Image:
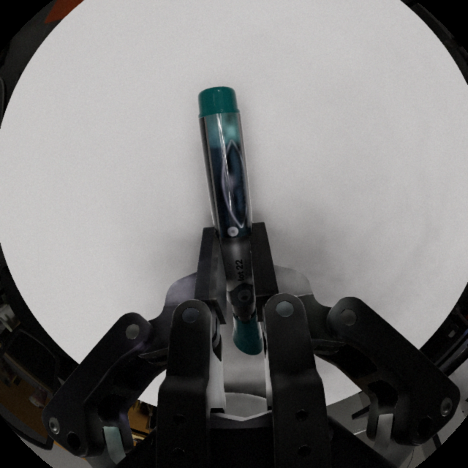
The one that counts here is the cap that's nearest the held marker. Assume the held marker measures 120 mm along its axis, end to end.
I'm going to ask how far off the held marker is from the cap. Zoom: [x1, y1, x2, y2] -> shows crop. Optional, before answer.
[200, 240, 300, 340]
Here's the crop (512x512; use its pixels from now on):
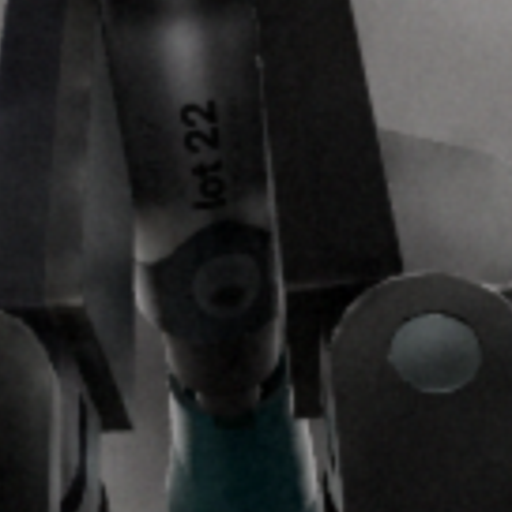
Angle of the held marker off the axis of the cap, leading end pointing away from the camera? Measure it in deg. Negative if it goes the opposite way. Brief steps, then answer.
If it were straight, the held marker would be seen about 42° from end-on
It's seen about 37° from end-on
Its tail end leans 42 - 37 = 5° closer to the camera, so its leading end points farther from the camera
Answer: 5
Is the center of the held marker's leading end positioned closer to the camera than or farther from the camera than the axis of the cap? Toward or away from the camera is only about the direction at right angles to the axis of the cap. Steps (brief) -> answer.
Leading end at (239, 422), cap at (232, 370)
Gap along the axis ≈ 0.8 mm
Pushed straight in, it lands at (239, 426)
Its miss has a component of 56.2 px closer to the camera
Scale that way ≈ 5.78 px/mm
Offset = 56.2 / 5.78 = 9.7 mm
Answer: closer
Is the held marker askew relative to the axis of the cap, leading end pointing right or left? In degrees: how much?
left, 1°
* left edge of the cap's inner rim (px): (178, 378)
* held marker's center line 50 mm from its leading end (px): (197, 78)
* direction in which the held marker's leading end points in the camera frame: [0.11, 0.88, 0.46]
